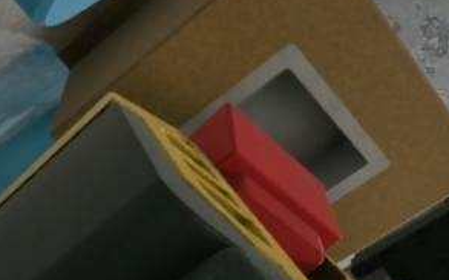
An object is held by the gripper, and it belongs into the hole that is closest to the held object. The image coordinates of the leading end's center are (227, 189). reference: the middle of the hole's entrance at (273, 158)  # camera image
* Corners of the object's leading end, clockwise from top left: (126, 193), (227, 100), (325, 185), (226, 263)
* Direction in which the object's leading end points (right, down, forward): [-0.09, -0.59, 0.80]
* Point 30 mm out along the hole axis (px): (289, 235)
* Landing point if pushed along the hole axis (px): (223, 148)

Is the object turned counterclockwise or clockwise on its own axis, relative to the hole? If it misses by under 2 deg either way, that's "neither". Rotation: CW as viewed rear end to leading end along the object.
Counterclockwise

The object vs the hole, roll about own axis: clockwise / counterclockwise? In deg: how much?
5 deg counterclockwise

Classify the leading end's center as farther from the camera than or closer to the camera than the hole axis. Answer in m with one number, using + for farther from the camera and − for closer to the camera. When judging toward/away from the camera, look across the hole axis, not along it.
-0.0052

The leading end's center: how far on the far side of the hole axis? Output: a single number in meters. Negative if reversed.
-0.0052
